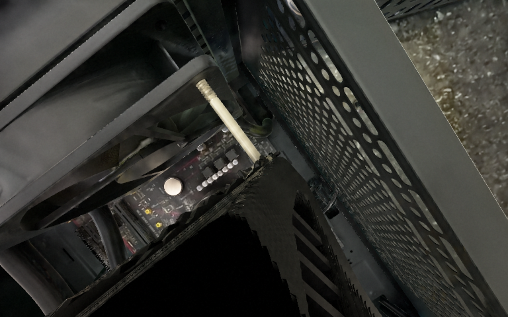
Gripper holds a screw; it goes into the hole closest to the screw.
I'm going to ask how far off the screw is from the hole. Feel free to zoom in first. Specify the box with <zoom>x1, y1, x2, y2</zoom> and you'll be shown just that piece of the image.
<zoom>150, 30, 280, 160</zoom>
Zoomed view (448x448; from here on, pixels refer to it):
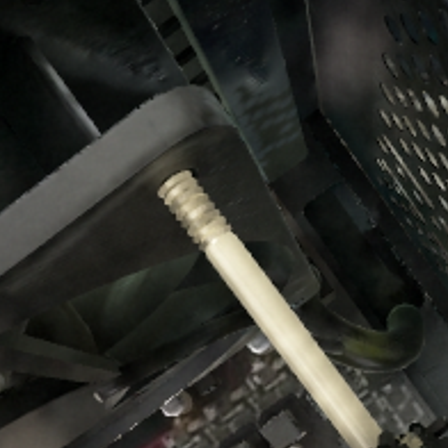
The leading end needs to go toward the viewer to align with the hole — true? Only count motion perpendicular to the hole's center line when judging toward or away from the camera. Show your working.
Leading end at (171, 179), hole at (178, 183)
Gap along the axis ≈ 0.4 mm
Pushed straight in, it lands at (168, 175)
Its miss has a component of 12.6 px toward the viewer
Scale that way ≈ 4.3 px/mm
Offset = 12.6 / 4.3 = 2.9 mm
Answer: No
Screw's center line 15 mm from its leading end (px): (277, 320)
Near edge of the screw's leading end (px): (166, 173)
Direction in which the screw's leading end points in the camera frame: [-0.60, -0.80, -0.10]
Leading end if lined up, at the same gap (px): (181, 187)
